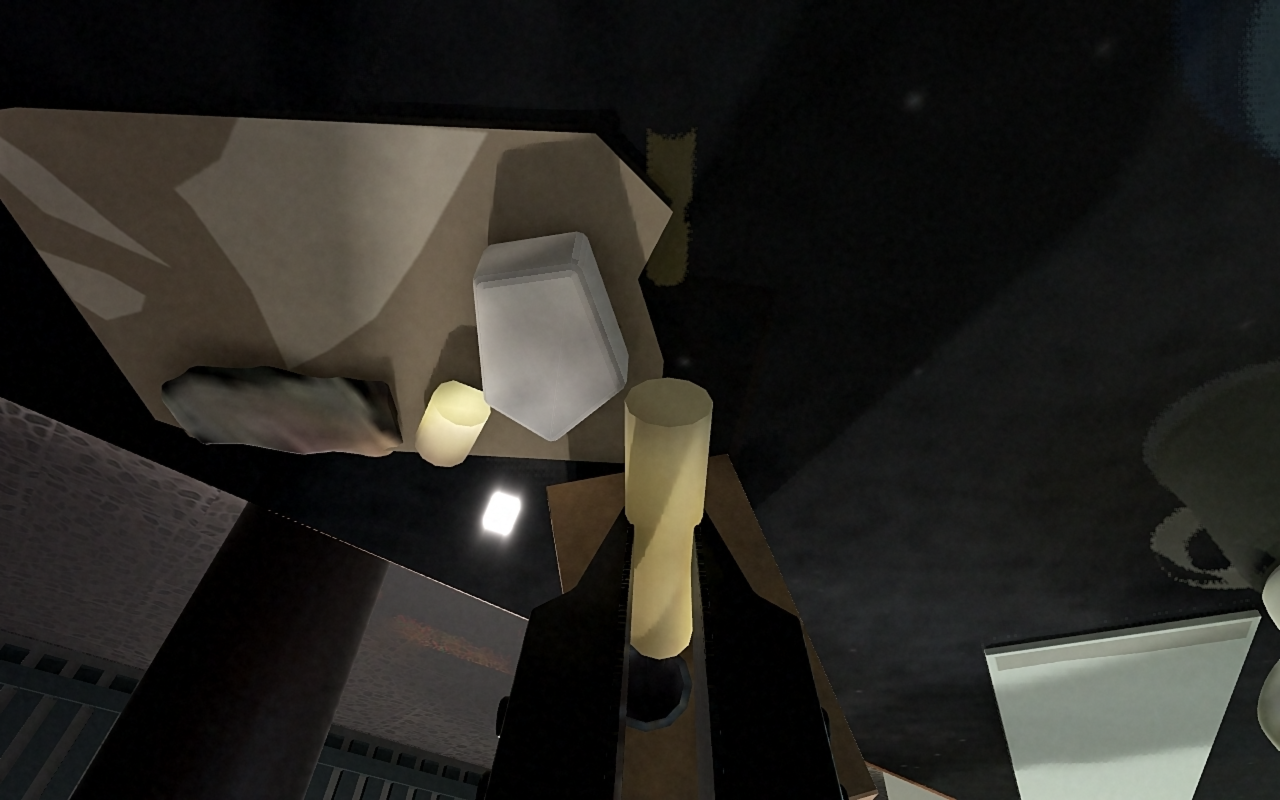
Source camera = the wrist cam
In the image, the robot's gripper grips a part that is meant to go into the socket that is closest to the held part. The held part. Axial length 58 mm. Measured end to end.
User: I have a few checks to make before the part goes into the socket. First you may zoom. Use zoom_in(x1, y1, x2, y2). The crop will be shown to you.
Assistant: zoom_in(460, 410, 850, 800)
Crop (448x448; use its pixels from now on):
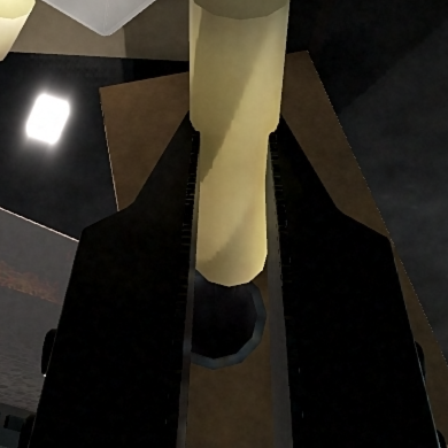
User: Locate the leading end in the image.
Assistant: (228, 252)
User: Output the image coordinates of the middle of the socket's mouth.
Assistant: (214, 313)
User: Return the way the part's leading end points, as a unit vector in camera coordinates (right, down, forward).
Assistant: [-0.01, 0.83, 0.56]
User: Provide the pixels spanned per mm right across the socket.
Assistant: 5.0
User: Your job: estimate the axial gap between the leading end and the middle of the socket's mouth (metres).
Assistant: 0.021 m
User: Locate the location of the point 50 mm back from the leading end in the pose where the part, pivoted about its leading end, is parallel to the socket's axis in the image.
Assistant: (239, 80)
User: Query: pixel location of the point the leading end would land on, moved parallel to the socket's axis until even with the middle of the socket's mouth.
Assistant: (225, 299)
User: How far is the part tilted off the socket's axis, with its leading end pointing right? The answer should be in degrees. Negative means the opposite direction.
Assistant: 0.6
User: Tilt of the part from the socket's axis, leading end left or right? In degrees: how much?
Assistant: right, 0.6 deg
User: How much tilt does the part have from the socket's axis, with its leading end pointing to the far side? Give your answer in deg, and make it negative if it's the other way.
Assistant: -10.1
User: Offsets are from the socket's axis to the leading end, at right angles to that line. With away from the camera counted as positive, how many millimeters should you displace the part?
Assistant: -3 mm
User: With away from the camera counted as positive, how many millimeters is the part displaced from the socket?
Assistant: 3 mm
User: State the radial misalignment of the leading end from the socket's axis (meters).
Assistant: 0.004 m
